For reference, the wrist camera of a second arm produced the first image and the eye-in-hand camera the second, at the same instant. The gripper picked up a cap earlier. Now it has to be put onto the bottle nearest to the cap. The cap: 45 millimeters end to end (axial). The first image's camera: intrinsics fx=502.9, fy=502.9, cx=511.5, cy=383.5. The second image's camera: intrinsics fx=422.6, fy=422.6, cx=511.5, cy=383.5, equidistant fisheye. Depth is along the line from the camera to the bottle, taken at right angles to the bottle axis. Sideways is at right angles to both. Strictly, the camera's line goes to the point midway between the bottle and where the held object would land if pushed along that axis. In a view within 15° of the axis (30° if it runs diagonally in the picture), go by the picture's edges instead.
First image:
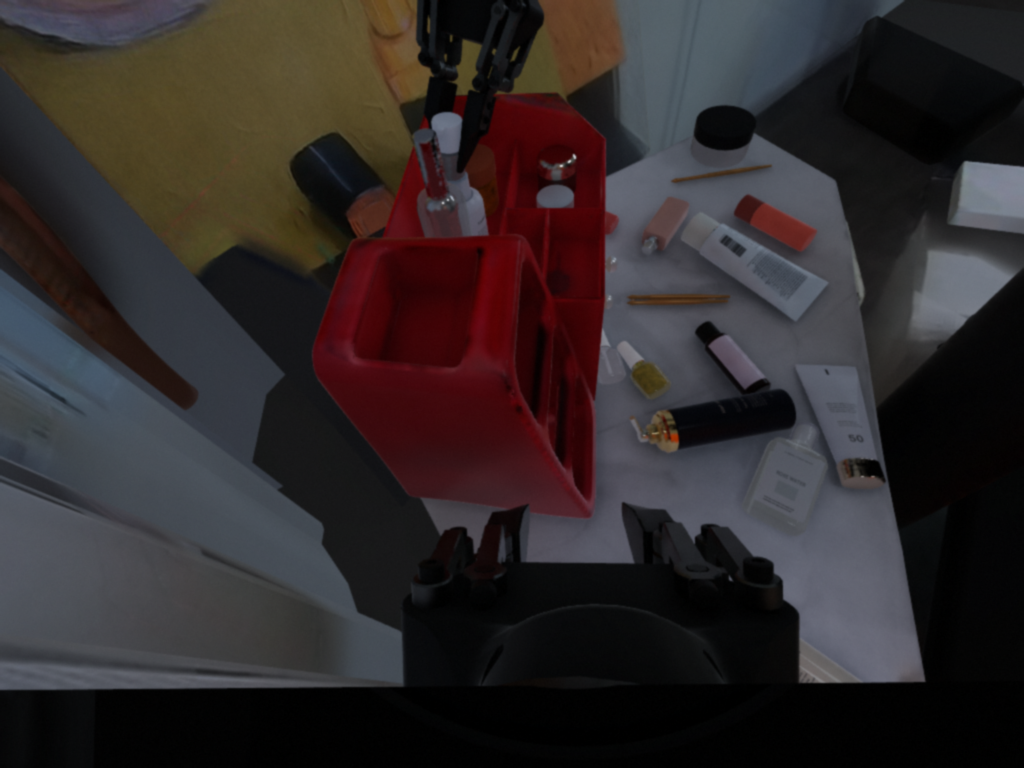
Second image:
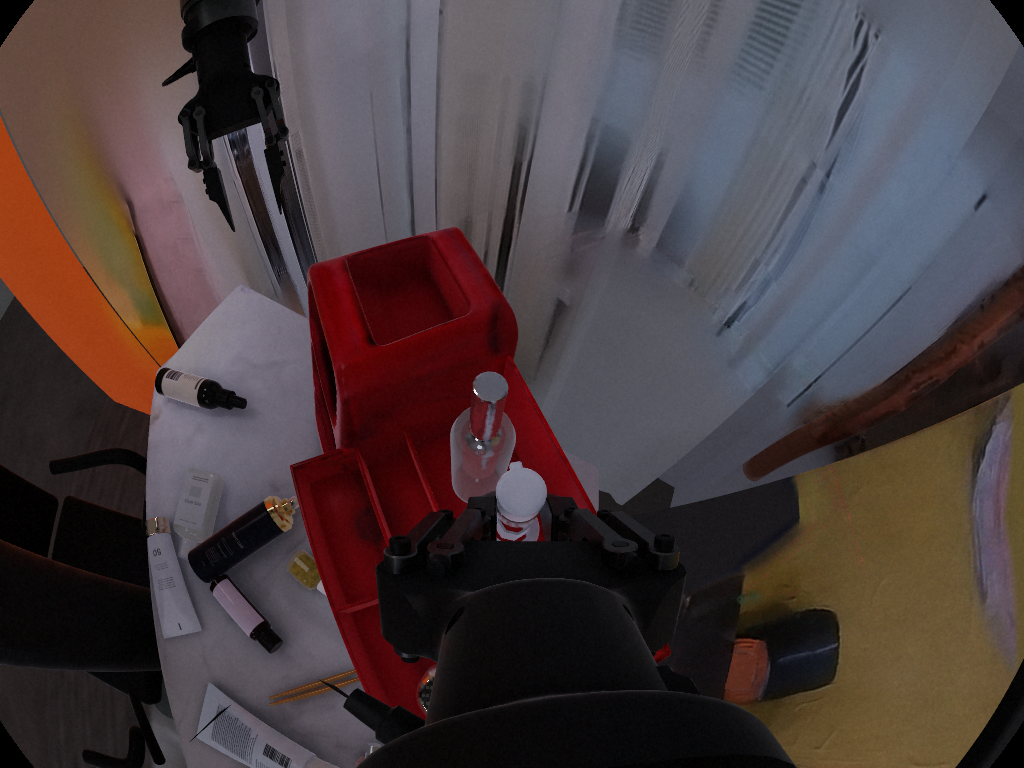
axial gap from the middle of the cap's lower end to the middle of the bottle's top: 7.0 mm
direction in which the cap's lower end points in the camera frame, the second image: [-0.03, 0.43, 0.90]
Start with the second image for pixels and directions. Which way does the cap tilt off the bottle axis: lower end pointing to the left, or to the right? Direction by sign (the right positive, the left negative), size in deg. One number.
1.4
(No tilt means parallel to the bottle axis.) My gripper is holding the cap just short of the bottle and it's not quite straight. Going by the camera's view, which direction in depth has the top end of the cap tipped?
Toward the camera
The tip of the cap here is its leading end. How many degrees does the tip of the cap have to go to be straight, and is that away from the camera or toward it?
7.7°, toward the camera
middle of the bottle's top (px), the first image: (456, 176)
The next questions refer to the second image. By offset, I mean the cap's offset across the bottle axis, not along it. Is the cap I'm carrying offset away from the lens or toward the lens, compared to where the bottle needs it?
It's offset away from the lens.
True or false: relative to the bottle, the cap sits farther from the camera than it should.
True
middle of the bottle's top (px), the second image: (514, 518)
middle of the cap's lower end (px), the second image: (517, 506)
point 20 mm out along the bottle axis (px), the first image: (451, 155)
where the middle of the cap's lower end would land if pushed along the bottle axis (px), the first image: (452, 180)
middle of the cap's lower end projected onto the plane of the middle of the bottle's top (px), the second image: (515, 509)
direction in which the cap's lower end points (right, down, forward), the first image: [-0.04, 0.58, 0.82]
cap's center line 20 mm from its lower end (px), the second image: (519, 500)
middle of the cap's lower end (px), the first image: (450, 172)
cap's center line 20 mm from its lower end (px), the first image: (449, 150)
